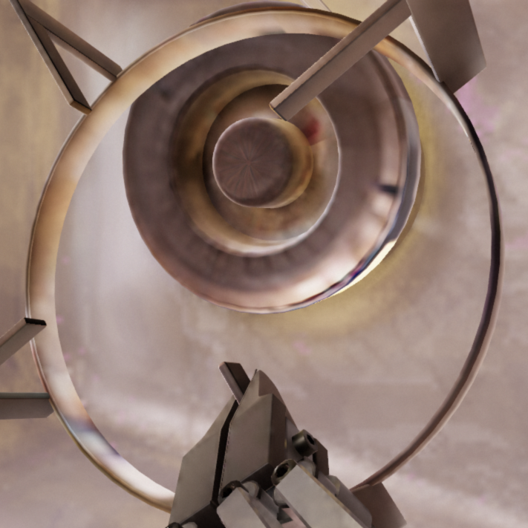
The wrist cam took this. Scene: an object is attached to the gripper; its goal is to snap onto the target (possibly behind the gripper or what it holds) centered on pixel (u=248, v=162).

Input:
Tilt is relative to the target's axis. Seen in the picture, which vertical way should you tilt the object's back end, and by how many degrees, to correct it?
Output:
Down, 16.6°
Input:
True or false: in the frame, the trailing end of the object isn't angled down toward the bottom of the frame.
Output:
True
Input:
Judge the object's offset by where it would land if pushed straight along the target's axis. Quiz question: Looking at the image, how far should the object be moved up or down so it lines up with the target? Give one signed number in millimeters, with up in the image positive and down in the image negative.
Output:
+40.4 mm
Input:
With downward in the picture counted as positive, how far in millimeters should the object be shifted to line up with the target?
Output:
-40.4 mm
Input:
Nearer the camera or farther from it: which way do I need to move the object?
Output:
Farther from it.
